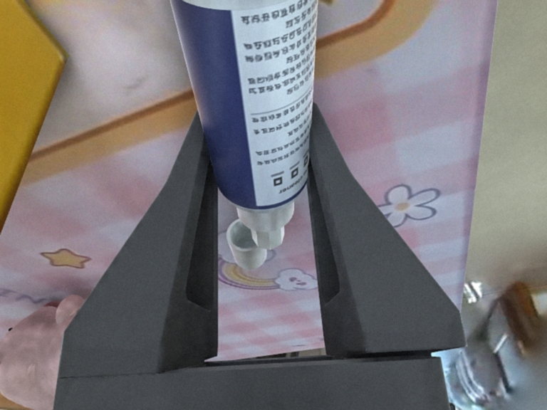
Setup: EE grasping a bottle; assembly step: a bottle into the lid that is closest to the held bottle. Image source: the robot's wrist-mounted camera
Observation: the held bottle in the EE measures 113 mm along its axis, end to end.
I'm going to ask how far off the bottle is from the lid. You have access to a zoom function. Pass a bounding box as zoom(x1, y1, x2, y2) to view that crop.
zoom(180, 190, 320, 330)
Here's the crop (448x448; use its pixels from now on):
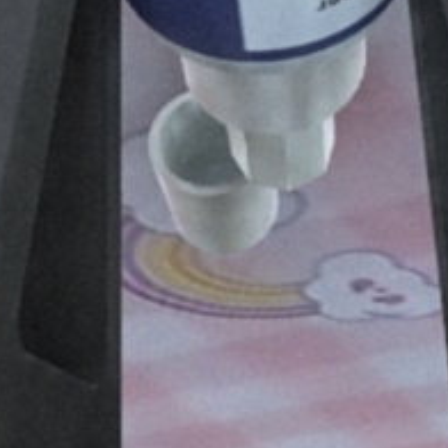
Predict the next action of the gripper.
Move the bottle 0.97 cm to the left and 0.92 cm away from the viewer. Then push it straight in.
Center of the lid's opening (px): (211, 139)
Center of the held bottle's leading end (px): (283, 146)
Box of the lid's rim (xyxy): [159, 94, 264, 185]
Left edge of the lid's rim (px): (158, 147)
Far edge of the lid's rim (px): (205, 94)
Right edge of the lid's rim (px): (264, 130)
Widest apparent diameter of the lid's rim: 106 px
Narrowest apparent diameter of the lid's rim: 91 px
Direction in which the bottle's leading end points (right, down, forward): [0.04, 0.58, 0.82]
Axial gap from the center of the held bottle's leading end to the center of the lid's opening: 1.07 cm
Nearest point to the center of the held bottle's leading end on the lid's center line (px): (203, 101)
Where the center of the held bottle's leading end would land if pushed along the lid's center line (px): (287, 183)
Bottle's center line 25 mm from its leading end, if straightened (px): (271, 43)
